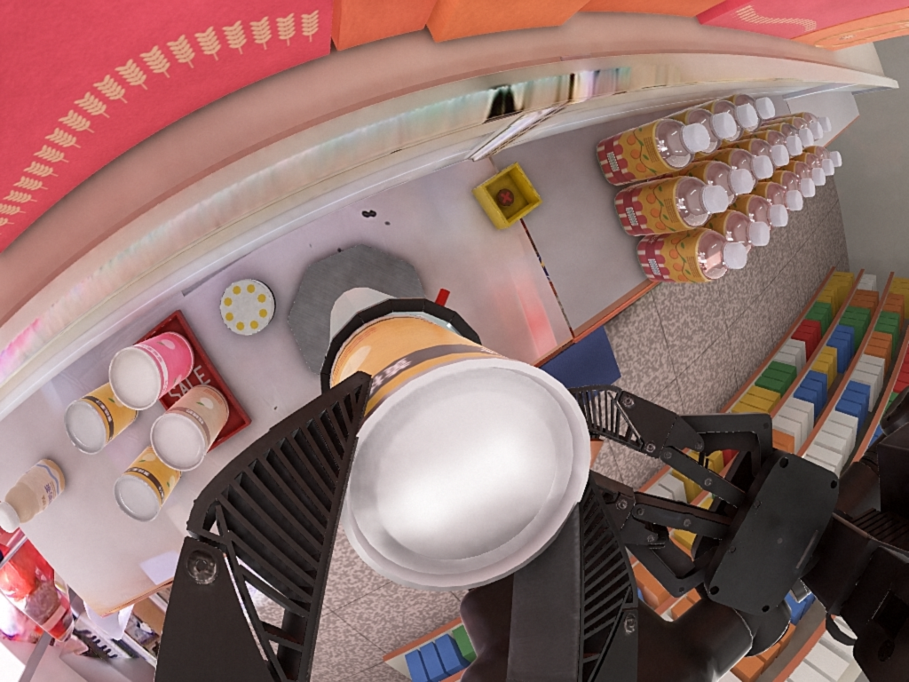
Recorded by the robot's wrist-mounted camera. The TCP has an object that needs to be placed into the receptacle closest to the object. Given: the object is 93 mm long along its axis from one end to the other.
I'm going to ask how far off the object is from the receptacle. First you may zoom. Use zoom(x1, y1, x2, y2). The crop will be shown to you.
zoom(280, 180, 600, 500)
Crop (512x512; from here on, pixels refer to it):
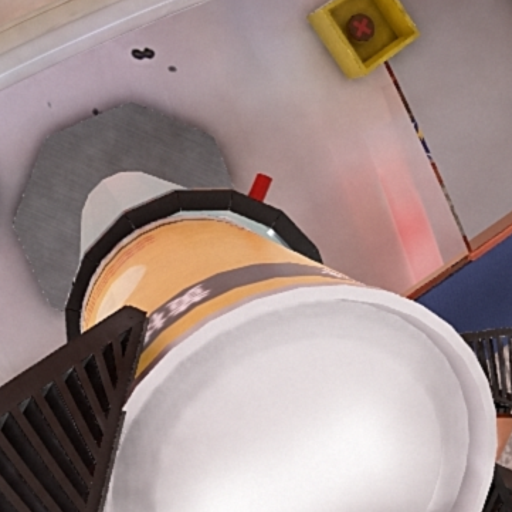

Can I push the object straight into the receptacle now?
No. Move the object 4.3 mm to the right and 2.0 mm toward the bottom of the picture. Then guide it straight in.

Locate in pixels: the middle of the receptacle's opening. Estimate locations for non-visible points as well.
(206, 329)

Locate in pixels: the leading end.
(192, 326)

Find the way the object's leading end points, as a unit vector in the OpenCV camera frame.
[-0.31, -0.16, 0.94]

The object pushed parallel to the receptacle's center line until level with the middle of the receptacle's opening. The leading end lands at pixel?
(190, 323)
